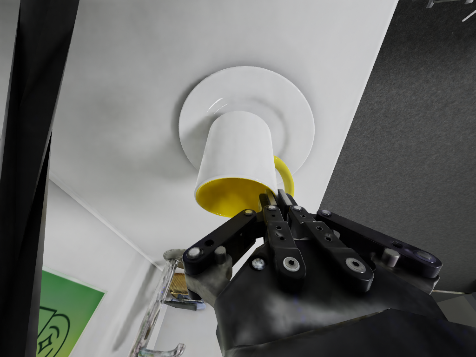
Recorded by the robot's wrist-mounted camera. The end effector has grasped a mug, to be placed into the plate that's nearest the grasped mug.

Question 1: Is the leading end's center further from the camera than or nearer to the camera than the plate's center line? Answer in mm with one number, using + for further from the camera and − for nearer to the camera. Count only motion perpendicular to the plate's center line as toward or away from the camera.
-13.8

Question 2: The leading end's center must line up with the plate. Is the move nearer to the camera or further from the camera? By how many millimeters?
13.8 mm further

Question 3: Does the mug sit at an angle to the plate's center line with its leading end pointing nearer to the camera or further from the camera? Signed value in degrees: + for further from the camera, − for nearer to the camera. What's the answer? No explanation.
-9

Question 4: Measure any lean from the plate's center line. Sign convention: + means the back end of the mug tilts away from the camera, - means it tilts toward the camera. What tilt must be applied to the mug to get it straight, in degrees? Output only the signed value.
-9

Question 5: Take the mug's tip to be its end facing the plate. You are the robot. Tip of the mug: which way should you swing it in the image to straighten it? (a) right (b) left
a

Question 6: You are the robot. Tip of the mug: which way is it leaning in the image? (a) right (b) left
b
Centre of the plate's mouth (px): x=244, y=145
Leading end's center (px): x=239, y=138
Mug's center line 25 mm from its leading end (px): x=238, y=151
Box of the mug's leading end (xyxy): [209, 110, 270, 159]
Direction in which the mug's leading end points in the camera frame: [0.05, -0.79, 0.61]

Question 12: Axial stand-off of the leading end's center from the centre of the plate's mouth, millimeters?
Hard to tell at this size: about 0 to 22 mm. A closer look would settle it.
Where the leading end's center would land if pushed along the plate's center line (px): x=240, y=136
